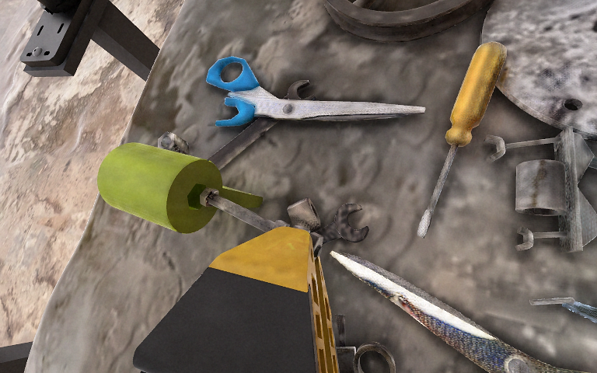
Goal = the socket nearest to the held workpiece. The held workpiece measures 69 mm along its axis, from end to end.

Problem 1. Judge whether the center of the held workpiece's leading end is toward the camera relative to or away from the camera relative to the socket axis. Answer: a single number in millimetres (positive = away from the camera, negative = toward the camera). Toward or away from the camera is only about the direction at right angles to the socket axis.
3.3

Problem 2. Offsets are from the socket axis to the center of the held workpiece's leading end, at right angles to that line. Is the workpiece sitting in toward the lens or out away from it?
out

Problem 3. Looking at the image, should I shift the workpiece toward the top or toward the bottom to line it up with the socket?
Shift it toward the bottom of the image.

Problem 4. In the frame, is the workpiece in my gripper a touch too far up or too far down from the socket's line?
up

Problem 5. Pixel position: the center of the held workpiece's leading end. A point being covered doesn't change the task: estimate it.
(206, 195)

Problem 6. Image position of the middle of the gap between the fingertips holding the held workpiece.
(301, 238)

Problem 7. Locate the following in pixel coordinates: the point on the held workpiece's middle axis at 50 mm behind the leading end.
(284, 234)

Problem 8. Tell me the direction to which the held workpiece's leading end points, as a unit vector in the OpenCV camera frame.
[-0.86, -0.35, 0.38]

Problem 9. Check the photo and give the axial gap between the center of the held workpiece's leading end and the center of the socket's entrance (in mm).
2.7 mm

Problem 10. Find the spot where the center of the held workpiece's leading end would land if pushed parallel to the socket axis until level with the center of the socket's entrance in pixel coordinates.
(203, 194)

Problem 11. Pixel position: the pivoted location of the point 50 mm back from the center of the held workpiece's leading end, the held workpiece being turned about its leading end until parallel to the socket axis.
(289, 221)
